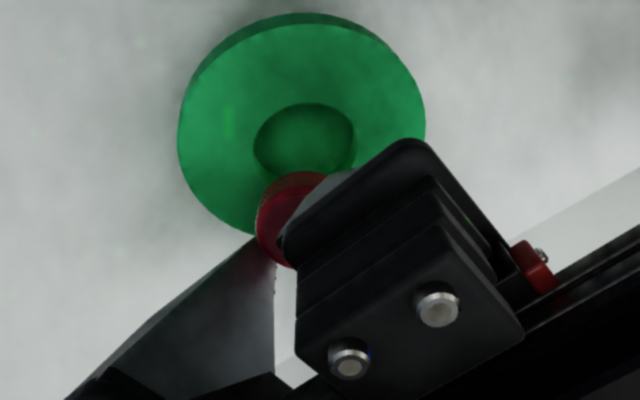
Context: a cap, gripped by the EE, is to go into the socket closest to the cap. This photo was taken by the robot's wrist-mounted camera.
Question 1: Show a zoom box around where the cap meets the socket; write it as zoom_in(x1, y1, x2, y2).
zoom_in(170, 0, 460, 290)
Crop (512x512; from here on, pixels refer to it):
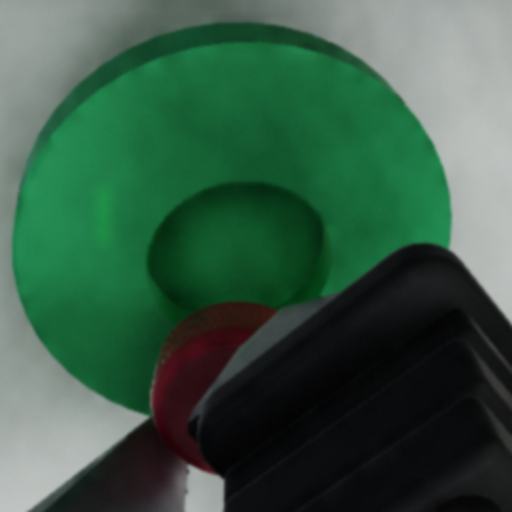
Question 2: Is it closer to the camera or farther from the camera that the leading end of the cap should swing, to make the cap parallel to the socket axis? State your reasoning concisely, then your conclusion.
Leading end at (238, 377)
10 mm back along its center line: (237, 405)
If it were straight, that would be at (246, 413)
The difference has a component of 9.0 px closer to the camera
At about 4.15 px/mm, that's 9.0 / 4.15 = 2.2 mm
Its rear end leans asin(2.2 / 10) = 13° that way, so its leading end points farther from the camera
Final answer: Closer
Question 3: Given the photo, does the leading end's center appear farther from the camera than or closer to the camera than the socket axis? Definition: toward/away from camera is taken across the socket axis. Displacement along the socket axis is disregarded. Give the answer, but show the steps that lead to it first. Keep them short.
Leading end at (238, 377), socket at (240, 266)
Gap along the axis ≈ 7.6 mm
Pushed straight in, it lands at (233, 352)
Its miss has a component of 81.3 px farther from the camera
Scale that way ≈ 4.34 px/mm
Offset = 81.3 / 4.34 = 18.7 mm
Final answer: Farther
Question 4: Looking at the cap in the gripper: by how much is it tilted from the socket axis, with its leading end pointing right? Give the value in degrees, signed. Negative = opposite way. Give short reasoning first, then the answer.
Leading end at (238, 377)
10 mm back along its center line: (237, 405)
If it were straight, that would be at (246, 413)
The difference has a component of 7.1 px left
At about 5.68 px/mm, that's 7.1 / 5.68 = 1.2 mm
Its rear end leans asin(1.2 / 10) = 7° that way, so its leading end points right
Final answer: 7
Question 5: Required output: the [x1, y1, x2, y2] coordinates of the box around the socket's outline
[145, 181, 331, 341]
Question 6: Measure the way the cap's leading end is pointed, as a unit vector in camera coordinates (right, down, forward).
[0.00, -0.46, 0.89]
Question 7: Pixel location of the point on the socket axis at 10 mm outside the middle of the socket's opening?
(248, 298)
